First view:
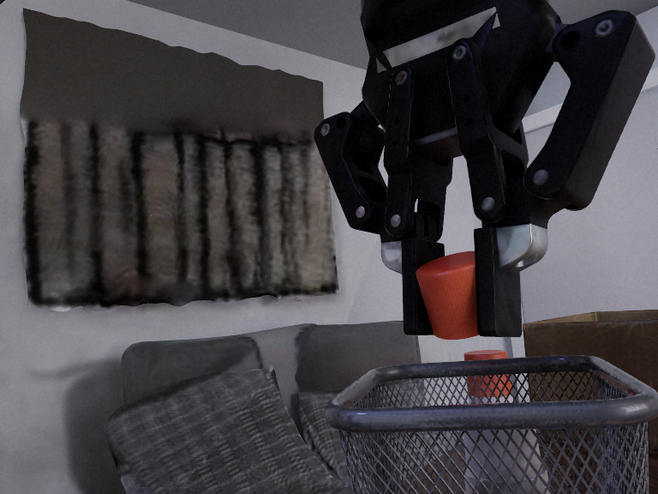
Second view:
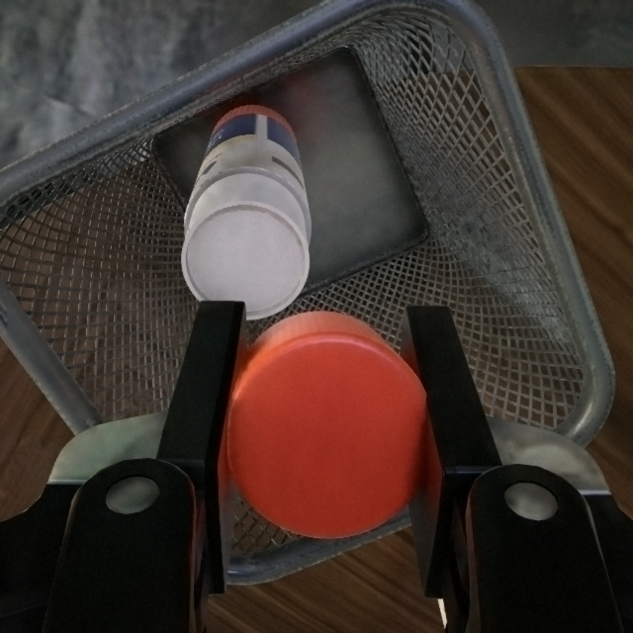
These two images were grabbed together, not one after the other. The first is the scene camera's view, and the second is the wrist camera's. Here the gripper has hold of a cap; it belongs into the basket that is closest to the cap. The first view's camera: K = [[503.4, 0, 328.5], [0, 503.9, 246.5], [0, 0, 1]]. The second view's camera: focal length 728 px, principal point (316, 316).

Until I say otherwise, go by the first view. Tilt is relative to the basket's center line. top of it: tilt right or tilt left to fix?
right
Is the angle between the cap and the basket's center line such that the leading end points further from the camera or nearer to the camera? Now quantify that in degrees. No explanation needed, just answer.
17° further
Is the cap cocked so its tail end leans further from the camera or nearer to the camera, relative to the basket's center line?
nearer
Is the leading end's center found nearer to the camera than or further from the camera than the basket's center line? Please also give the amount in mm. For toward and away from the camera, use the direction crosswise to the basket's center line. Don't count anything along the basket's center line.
0.4 mm further
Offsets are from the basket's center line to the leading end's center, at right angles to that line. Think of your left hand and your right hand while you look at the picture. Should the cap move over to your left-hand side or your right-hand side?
It should move over to the right-hand side.
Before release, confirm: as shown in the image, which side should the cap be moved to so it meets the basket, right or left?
Right
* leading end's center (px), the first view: (468, 324)
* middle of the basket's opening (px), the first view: (476, 379)
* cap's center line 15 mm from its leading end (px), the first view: (457, 288)
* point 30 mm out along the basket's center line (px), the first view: (466, 298)
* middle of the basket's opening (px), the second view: (311, 336)
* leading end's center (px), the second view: (319, 395)
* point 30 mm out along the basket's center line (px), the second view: (317, 430)
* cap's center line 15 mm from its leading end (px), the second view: (325, 418)
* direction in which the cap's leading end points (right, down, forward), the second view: [-0.05, -0.10, 0.99]
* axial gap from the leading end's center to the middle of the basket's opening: 20.2 mm
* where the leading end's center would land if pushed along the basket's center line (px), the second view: (315, 336)
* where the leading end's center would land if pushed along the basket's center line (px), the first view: (474, 379)
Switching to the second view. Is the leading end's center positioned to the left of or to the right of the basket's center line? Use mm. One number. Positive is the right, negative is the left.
0.8
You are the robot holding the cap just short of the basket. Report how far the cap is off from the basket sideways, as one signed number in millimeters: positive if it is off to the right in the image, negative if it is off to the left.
+0.8 mm
